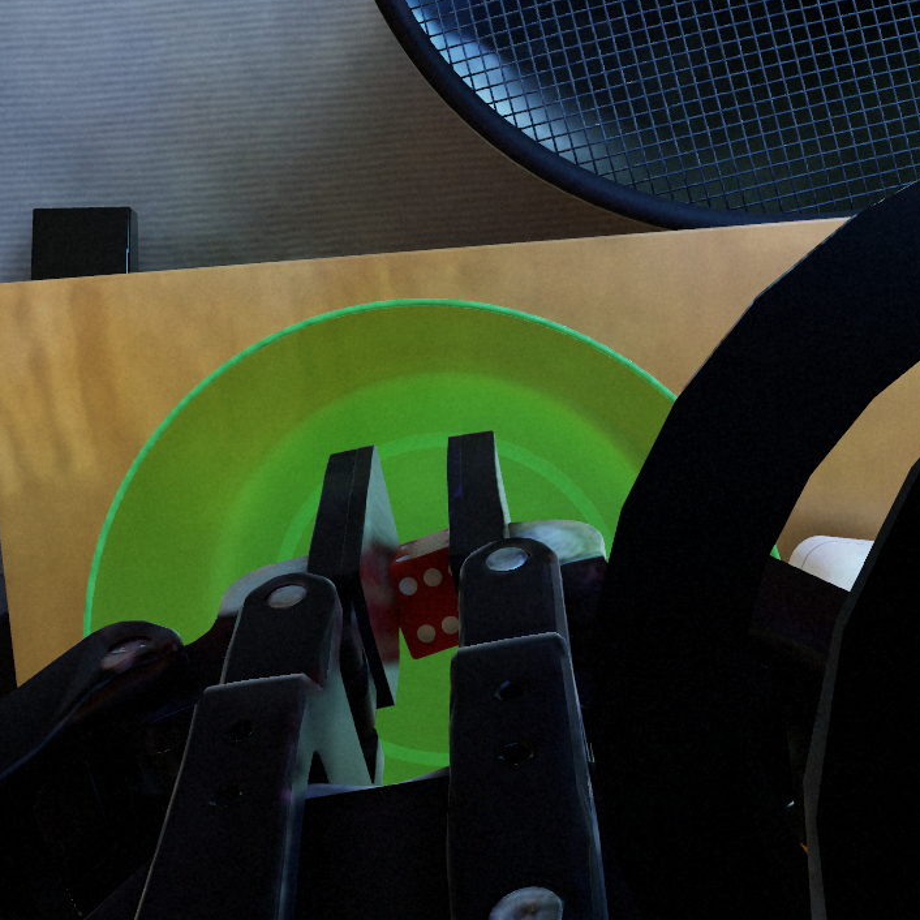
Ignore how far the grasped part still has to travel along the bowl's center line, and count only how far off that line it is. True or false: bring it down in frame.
True
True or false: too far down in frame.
False
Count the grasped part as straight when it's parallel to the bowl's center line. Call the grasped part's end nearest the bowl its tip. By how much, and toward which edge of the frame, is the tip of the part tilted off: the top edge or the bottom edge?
2° toward the top edge
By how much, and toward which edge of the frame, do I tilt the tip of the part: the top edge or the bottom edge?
2° toward the bottom edge
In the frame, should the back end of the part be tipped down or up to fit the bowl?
up
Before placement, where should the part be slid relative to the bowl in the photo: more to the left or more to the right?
It should be slid more to the left.
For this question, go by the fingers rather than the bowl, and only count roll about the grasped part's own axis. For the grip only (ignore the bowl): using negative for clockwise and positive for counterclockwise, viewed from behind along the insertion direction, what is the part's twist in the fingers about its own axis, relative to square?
10°
